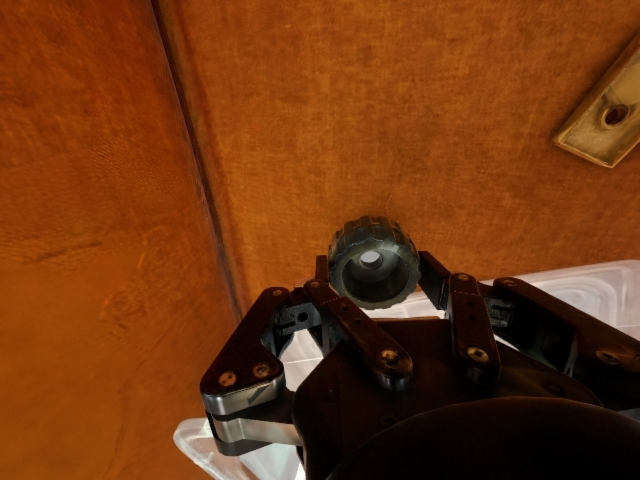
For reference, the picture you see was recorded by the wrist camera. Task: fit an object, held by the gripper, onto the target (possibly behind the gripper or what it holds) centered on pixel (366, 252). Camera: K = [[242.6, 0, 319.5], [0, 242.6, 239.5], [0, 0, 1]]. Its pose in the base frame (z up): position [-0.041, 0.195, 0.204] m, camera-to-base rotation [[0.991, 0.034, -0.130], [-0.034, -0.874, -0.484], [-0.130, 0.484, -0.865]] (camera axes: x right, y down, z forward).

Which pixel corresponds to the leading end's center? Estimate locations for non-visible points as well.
(369, 253)
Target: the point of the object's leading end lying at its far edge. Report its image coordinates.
(371, 285)
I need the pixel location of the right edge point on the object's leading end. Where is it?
(412, 248)
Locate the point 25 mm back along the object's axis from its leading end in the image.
(373, 273)
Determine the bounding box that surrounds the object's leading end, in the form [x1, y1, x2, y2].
[327, 215, 411, 285]
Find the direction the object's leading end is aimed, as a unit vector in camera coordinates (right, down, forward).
[0.07, -0.48, 0.88]
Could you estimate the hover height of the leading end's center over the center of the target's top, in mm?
2.0 mm
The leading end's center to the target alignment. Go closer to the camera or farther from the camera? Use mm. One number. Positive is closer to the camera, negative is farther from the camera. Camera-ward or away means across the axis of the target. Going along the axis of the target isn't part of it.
-0.6
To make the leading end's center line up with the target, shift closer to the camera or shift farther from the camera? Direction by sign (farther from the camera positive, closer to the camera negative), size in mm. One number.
0.6
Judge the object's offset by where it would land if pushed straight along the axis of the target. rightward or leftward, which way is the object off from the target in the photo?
rightward
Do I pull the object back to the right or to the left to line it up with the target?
left
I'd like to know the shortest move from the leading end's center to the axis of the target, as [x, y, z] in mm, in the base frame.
[-1.9, -0.8, 0.0]
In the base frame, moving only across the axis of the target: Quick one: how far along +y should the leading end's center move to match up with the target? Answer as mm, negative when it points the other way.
-0.8
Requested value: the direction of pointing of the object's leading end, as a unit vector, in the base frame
[-0.06, -0.01, -1.00]
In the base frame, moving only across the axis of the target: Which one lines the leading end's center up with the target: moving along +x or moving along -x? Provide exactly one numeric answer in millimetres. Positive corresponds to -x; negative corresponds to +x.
1.9
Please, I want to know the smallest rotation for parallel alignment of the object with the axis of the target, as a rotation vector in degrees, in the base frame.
[1, -4, 0]
